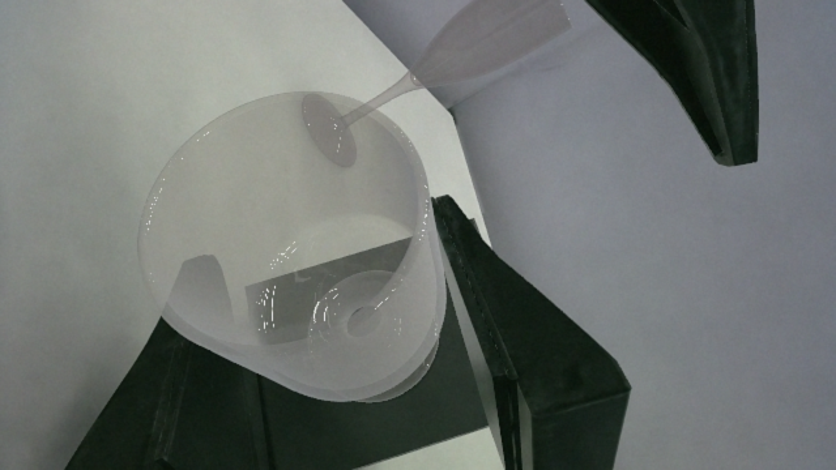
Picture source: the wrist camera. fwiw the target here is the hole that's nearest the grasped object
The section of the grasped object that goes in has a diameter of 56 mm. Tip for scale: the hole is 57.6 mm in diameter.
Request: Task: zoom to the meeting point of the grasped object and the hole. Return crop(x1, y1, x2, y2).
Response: crop(170, 100, 540, 470)
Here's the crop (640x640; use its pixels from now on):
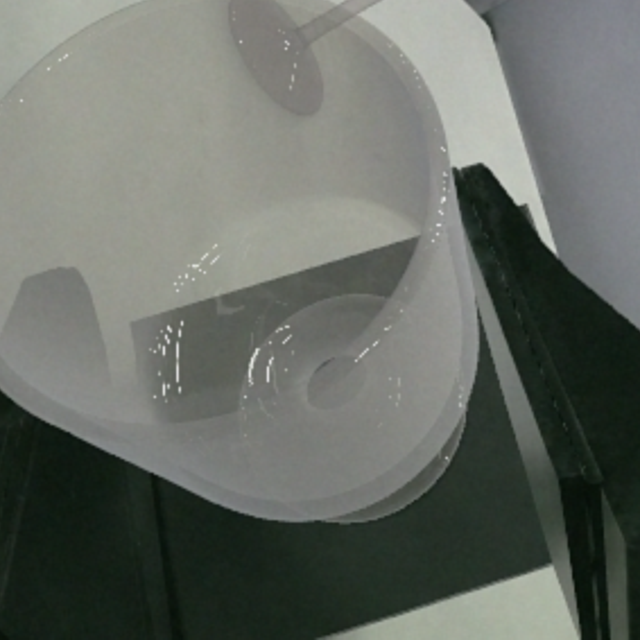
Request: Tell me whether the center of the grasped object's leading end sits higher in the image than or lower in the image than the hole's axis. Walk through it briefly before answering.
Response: Leading end at x=353, y=405, hole at x=354, y=407
Gap along the axis ≈ 16.7 mm
Pushed straight in, it lands at x=362, y=418
Its miss has a component of 11.4 px toward the bottom of the picture
Scale that way ≈ 3.8 px/mm
Offset = 11.4 / 3.8 = 3.0 mm
Answer: lower
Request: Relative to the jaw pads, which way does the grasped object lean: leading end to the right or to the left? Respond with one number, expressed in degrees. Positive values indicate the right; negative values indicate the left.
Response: 2
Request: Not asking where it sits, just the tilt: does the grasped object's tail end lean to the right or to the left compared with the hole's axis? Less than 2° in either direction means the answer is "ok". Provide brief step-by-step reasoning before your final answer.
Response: Leading end at x=353, y=405
50 mm back along its center line: x=304, y=339
If it were straight, that would be at x=317, y=351
The difference has a component of 13.7 px to the left
At about 5.09 px/mm, that's 13.7 / 5.09 = 2.7 mm
Its tail end leans asin(2.7 / 50) = 3° that way, so its leading end points to the right
Answer: left
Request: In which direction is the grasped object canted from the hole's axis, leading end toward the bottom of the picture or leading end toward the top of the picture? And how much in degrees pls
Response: down, 3°
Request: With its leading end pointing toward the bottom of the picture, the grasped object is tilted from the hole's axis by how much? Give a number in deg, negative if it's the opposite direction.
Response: 3
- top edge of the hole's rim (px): x=358, y=303
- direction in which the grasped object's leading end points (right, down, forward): [0.11, 0.43, 0.90]
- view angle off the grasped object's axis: 18°
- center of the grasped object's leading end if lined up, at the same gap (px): x=345, y=393
